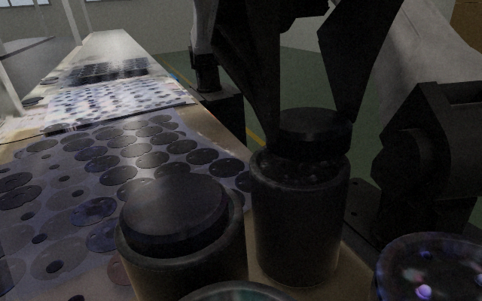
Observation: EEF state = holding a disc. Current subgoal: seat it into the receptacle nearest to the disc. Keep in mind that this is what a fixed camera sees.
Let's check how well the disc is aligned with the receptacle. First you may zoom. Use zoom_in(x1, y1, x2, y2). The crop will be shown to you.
zoom_in(210, 80, 390, 260)
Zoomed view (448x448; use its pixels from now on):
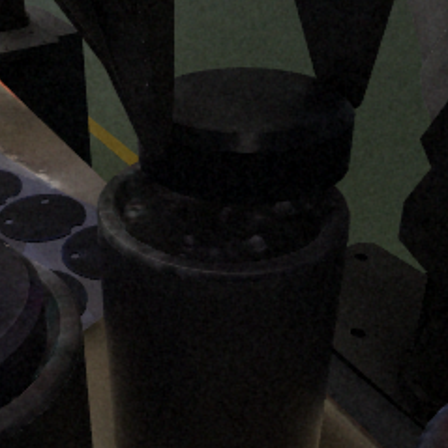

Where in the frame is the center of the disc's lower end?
(240, 154)

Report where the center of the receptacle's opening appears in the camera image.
(219, 199)

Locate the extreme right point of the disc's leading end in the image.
(348, 157)

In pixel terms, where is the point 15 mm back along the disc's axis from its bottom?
(242, 105)

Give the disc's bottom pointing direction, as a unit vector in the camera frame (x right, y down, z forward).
[0.07, 0.89, 0.45]

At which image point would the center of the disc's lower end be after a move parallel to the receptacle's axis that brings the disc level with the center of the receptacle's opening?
(238, 194)

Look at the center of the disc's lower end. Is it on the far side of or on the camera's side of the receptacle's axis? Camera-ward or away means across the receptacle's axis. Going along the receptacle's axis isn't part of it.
far side

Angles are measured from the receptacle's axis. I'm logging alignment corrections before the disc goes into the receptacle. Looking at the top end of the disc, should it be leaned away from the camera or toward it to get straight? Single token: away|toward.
toward
